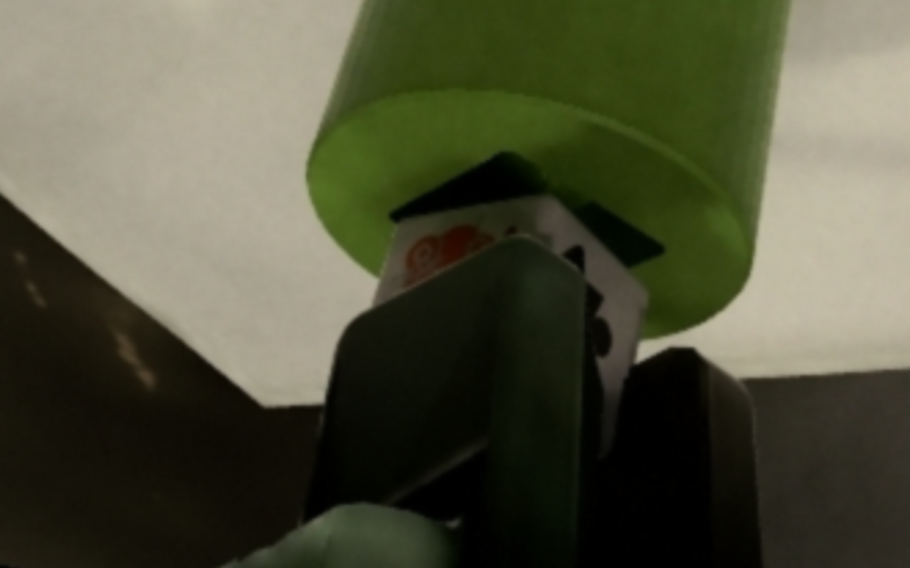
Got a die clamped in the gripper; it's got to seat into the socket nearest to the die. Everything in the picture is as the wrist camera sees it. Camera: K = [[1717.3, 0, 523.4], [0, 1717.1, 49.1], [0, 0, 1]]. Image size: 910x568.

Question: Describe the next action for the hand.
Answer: Twist the die 17° anticlockwise, as seen from its tail end. Then slide it straight in.
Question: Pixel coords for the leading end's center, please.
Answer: (524, 251)
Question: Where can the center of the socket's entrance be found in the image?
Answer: (524, 232)
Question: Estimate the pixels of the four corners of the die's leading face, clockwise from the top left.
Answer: (393, 214), (552, 186), (656, 288), (500, 309)
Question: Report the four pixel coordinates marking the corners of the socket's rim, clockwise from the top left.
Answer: (382, 216), (508, 148), (672, 250), (538, 306)
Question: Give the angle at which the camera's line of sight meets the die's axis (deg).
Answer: 61°
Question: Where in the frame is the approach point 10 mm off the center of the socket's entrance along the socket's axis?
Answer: (498, 340)
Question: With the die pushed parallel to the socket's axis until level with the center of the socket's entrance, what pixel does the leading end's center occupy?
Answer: (529, 233)
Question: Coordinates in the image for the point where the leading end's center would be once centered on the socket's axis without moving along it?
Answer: (520, 251)
